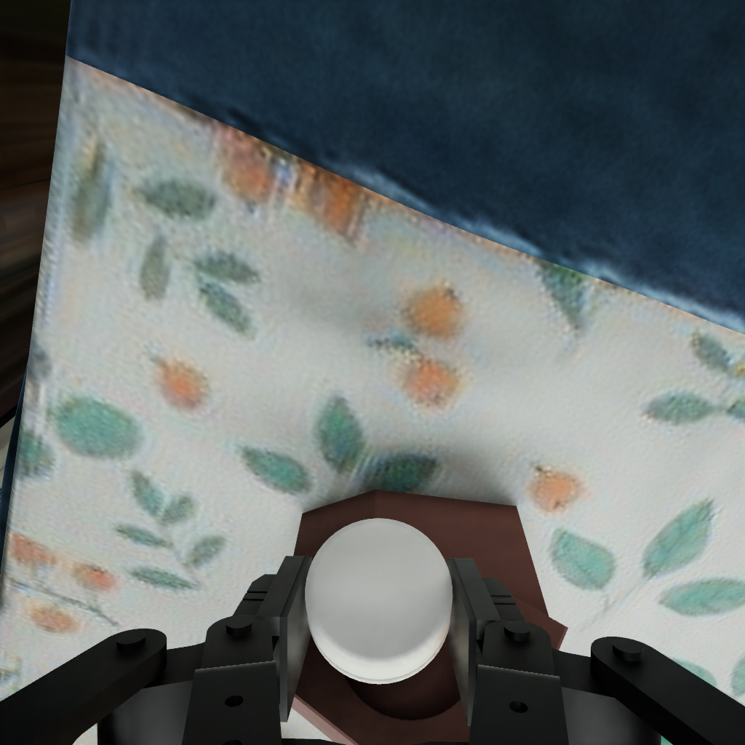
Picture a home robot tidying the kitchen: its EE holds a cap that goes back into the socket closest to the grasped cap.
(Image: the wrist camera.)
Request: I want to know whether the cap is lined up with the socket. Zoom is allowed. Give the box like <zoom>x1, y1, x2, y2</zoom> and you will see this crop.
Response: <zoom>210, 395, 560, 745</zoom>
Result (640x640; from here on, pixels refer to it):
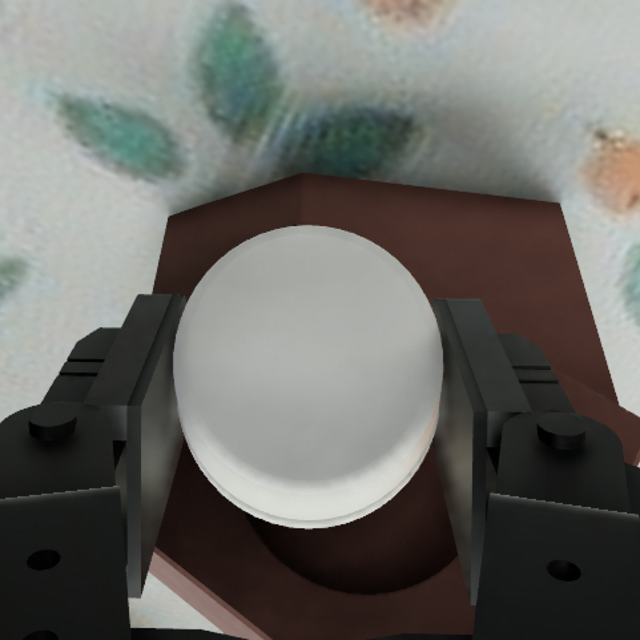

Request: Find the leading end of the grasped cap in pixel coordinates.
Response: (308, 382)

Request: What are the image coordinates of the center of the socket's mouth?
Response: (362, 447)

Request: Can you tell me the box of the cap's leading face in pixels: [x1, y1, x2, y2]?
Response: [178, 256, 439, 529]

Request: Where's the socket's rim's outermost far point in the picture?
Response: (354, 326)

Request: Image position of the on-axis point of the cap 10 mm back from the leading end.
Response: (308, 359)

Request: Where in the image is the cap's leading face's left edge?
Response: (178, 385)

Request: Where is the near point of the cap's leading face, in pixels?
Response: (312, 529)

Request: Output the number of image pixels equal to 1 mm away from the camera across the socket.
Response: 6.2

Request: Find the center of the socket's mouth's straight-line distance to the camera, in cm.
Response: 18.8 cm

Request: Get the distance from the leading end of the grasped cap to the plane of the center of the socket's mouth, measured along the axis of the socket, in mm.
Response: 30.9 mm

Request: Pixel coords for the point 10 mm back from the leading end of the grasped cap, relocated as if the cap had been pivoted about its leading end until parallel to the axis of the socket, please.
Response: (306, 348)

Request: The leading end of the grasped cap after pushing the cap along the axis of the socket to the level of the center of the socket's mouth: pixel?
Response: (316, 470)

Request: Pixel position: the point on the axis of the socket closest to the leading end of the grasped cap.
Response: (361, 357)

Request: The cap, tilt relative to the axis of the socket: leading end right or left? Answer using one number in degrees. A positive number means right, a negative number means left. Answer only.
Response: -1.4

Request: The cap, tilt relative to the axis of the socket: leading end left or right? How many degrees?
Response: left, 1.4°

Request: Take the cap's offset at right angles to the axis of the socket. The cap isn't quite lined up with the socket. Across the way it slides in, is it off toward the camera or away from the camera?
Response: toward

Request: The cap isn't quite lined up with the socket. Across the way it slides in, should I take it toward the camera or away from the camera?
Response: away

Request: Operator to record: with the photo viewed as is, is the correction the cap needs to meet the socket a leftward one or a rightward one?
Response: Rightward

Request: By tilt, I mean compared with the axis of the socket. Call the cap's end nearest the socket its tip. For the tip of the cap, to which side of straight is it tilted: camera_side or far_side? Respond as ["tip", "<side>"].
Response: ["tip", "far_side"]

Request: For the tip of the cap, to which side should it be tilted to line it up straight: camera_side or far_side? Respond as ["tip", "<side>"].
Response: ["tip", "camera_side"]
